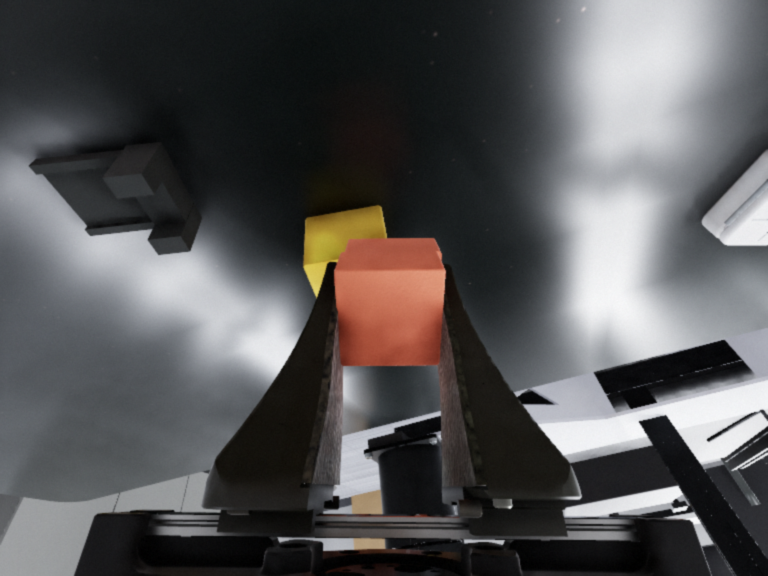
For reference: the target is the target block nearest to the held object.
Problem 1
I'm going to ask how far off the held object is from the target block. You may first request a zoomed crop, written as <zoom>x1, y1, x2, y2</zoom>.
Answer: <zoom>230, 130, 510, 410</zoom>
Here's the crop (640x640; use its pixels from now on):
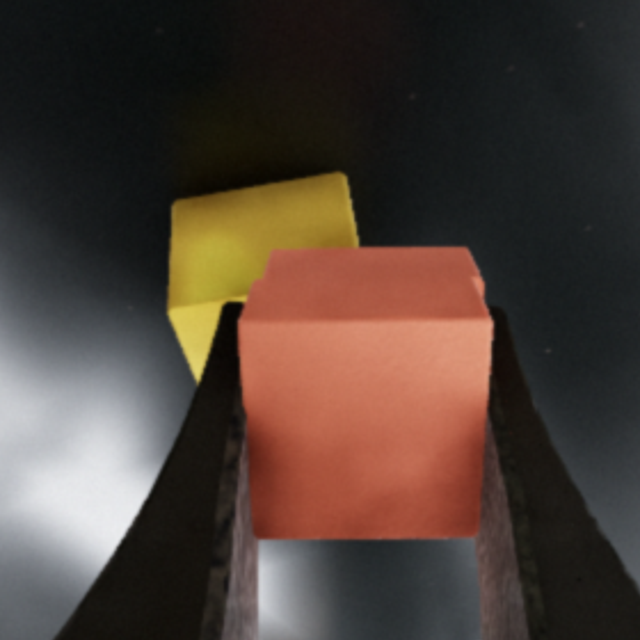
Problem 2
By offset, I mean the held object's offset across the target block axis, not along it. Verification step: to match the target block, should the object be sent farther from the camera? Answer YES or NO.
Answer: YES
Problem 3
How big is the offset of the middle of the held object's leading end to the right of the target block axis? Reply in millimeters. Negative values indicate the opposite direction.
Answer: 15.9
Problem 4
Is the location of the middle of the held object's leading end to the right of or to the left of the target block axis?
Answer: Right
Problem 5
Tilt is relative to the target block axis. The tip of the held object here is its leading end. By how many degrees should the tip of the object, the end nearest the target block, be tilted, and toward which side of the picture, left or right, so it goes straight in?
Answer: 5° to the left
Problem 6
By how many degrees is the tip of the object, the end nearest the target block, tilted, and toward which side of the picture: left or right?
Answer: 5° to the right
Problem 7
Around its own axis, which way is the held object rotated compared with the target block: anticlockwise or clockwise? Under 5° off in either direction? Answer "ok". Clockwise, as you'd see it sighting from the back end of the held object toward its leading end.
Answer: Clockwise
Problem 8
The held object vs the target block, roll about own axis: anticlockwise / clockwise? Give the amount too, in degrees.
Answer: Clockwise, 8°
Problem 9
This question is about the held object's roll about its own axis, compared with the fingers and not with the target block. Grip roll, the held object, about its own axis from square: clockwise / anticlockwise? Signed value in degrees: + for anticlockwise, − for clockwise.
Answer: 1
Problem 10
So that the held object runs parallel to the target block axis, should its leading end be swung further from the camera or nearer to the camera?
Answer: Nearer
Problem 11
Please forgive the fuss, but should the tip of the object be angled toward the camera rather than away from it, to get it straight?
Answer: Yes
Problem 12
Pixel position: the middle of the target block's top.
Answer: [282, 355]
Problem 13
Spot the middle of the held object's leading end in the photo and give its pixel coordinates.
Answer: [369, 343]
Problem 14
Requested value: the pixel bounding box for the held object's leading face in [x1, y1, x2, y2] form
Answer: [269, 245, 469, 431]
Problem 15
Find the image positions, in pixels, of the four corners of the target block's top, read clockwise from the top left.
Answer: [163, 308], [365, 273], [383, 395], [213, 424]
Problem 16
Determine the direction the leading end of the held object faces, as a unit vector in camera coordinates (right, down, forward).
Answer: [0.00, -0.41, 0.91]
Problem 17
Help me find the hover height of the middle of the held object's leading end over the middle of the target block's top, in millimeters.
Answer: 9.1 mm
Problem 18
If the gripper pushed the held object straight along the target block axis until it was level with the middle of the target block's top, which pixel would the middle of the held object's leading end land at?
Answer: [363, 306]
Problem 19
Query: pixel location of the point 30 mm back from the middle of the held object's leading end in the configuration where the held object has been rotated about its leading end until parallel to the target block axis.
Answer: [395, 489]
